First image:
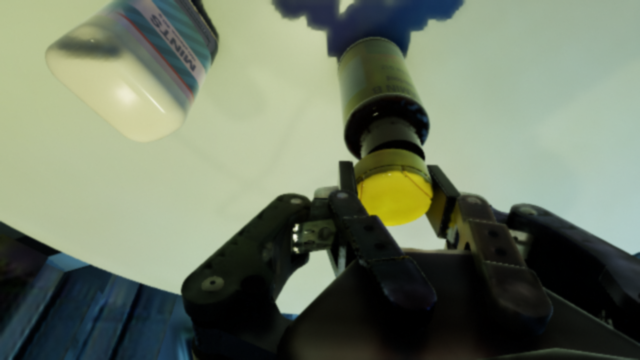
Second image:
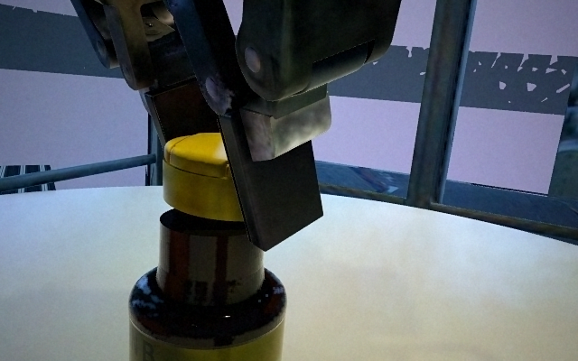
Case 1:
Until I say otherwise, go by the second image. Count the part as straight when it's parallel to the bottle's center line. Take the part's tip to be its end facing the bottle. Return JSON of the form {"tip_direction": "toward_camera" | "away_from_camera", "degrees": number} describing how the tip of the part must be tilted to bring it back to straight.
{"tip_direction": "toward_camera", "degrees": 3}
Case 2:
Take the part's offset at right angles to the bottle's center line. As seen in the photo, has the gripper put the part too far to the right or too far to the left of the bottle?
It has put it too far to the right.
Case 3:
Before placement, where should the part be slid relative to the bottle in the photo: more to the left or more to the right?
It should be slid more to the left.
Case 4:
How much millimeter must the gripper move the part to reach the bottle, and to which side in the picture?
4.6 mm to the left
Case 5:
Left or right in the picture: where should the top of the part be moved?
Left
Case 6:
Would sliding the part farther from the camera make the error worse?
No
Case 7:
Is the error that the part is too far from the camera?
No
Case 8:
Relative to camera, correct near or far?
Far
